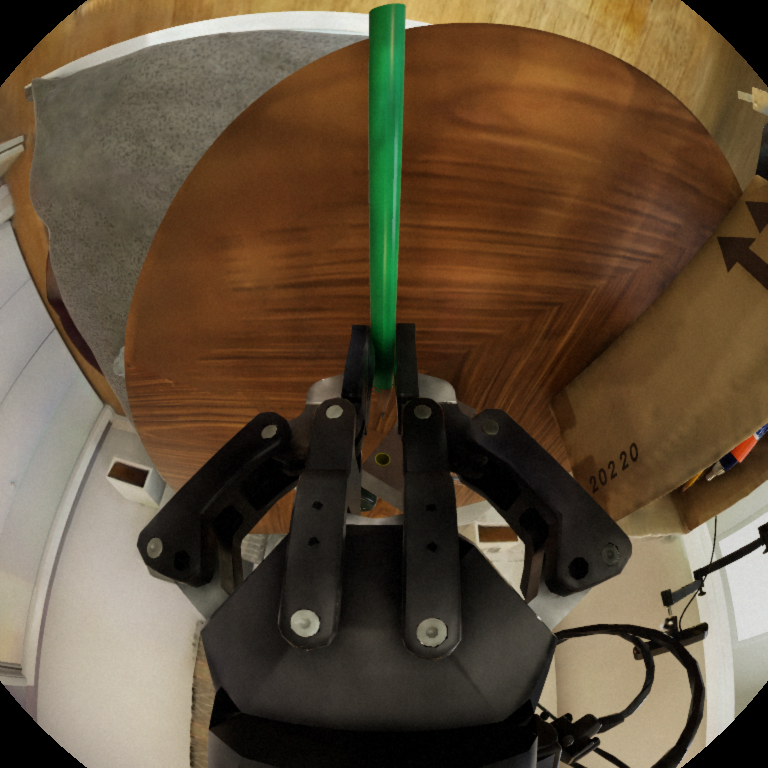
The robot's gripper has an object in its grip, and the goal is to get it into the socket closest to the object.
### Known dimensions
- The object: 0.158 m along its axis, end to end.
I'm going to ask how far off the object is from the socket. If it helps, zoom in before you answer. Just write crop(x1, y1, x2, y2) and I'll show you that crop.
crop(310, 360, 440, 490)
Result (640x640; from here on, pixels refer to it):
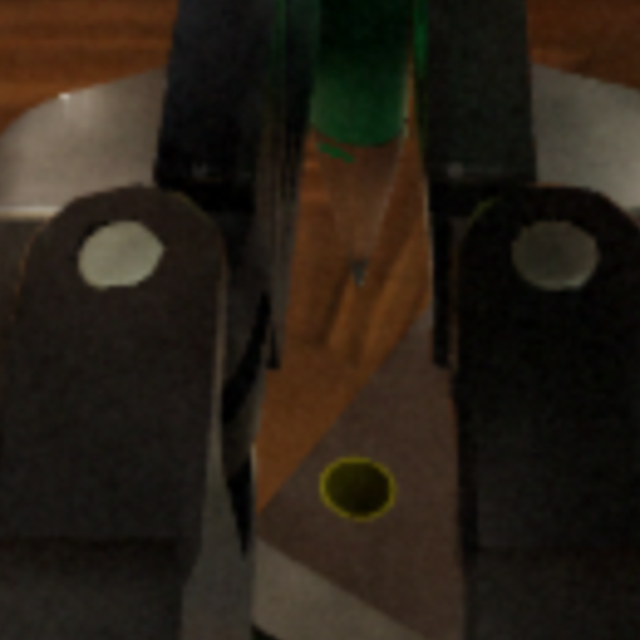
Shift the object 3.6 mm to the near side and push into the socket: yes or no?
Yes. It's already straight, so go ahead.
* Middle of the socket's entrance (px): [357, 488]
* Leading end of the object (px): [357, 285]
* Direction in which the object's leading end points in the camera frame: [-0.01, 0.68, 0.73]
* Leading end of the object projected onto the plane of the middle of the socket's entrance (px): [358, 461]
